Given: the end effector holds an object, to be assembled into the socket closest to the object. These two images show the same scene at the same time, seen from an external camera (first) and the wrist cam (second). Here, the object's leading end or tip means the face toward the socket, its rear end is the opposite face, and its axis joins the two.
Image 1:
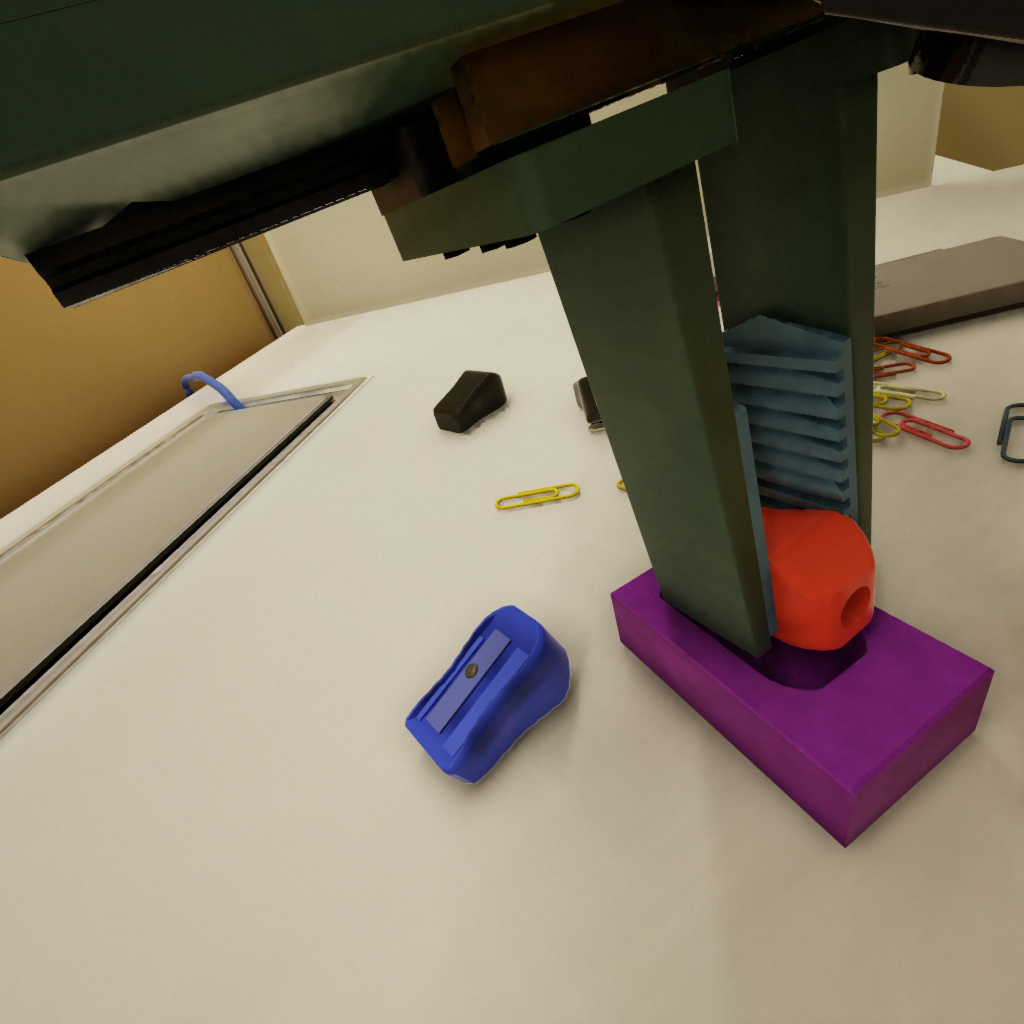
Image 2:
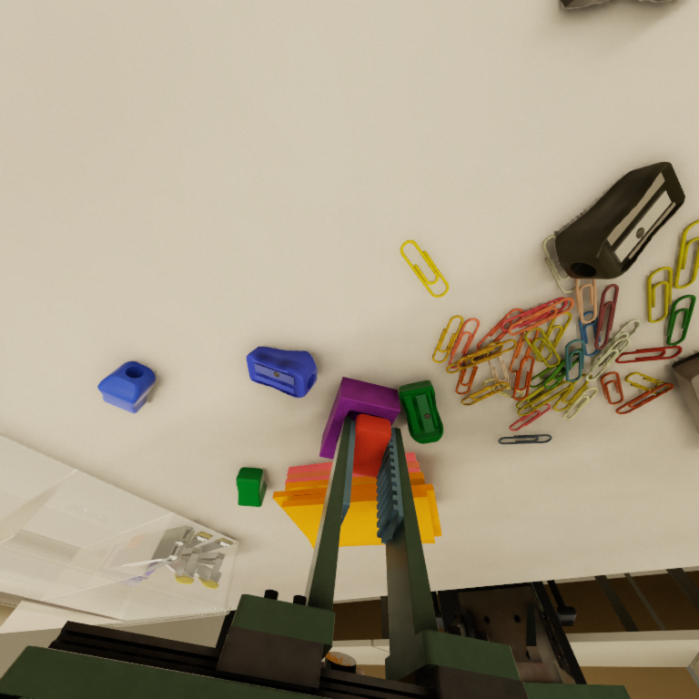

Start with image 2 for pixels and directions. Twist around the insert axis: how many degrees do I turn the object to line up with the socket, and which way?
2.8°, clockwise
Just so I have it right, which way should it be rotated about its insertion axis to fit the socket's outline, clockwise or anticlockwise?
Clockwise
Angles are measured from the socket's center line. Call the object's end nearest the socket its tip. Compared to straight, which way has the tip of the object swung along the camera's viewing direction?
Away from the camera
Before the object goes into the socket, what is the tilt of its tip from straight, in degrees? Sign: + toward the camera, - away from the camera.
-3.4°
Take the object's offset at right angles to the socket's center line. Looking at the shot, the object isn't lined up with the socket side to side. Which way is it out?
Right
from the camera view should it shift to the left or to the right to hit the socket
to the left
